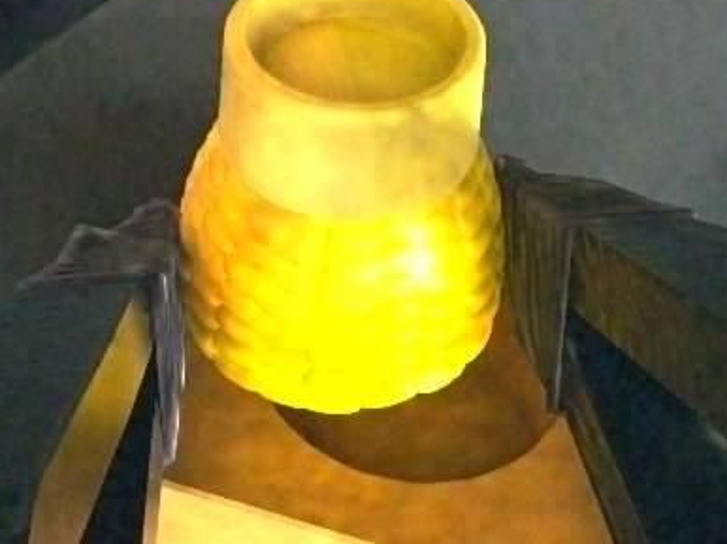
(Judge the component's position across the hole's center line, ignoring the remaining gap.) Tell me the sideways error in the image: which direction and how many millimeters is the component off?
Left, 10.3 mm
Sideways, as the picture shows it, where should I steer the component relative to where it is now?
Further right
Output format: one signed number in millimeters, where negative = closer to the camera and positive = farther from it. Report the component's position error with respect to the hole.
-2.2
